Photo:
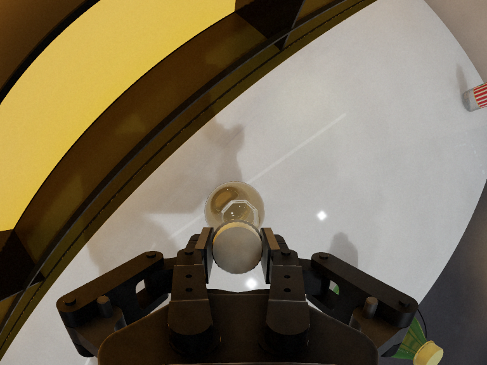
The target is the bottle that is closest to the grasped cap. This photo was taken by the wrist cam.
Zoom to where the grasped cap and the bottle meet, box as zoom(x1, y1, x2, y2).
zoom(180, 180, 310, 310)
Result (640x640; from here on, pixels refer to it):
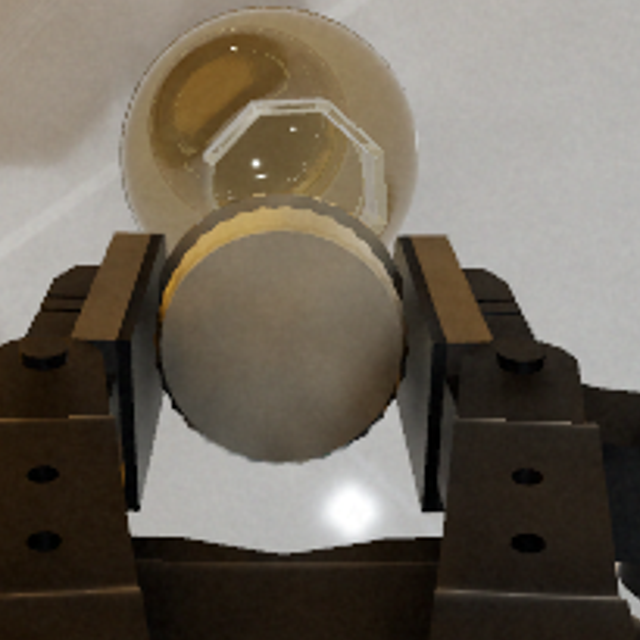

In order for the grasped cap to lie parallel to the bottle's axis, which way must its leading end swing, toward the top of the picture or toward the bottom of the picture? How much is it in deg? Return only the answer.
0°

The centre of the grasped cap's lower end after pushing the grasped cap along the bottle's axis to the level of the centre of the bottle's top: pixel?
(275, 303)

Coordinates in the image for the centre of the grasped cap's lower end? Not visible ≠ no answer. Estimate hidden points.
(280, 318)

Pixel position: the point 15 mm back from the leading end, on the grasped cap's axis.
(281, 346)

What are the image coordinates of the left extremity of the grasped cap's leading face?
(153, 317)

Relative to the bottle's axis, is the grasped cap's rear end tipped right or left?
Left

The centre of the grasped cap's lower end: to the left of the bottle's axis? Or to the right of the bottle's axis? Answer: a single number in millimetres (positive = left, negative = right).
+2.9

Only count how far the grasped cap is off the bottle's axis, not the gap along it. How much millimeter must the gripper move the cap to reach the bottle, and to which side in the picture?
2.9 mm to the right

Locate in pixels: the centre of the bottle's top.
(296, 192)

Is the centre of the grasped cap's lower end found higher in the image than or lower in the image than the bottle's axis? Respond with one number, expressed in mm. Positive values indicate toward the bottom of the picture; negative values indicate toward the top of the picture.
+15.4

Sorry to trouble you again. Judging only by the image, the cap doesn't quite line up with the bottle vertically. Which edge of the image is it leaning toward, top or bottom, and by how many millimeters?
Bottom, 15.4 mm

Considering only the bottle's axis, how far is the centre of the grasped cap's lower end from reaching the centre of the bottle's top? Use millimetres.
Hard to tell from nearly end-on: probably 0 to 16 mm. A look from the side would settle it.

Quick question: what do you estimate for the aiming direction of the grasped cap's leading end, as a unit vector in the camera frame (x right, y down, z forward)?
[-0.03, 0.04, 1.00]
